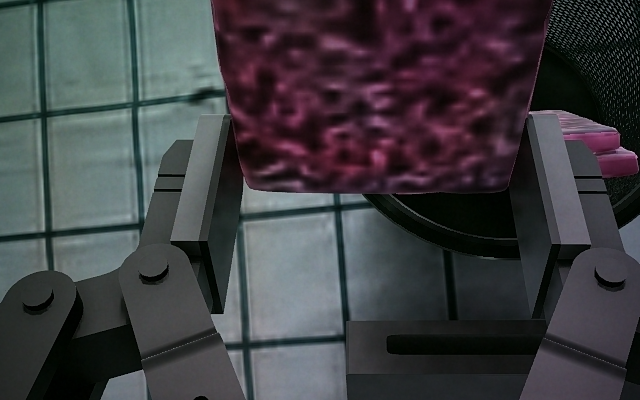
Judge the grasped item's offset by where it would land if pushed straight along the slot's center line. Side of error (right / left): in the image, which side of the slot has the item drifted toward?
Left

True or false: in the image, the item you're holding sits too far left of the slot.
True

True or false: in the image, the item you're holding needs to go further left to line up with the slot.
False
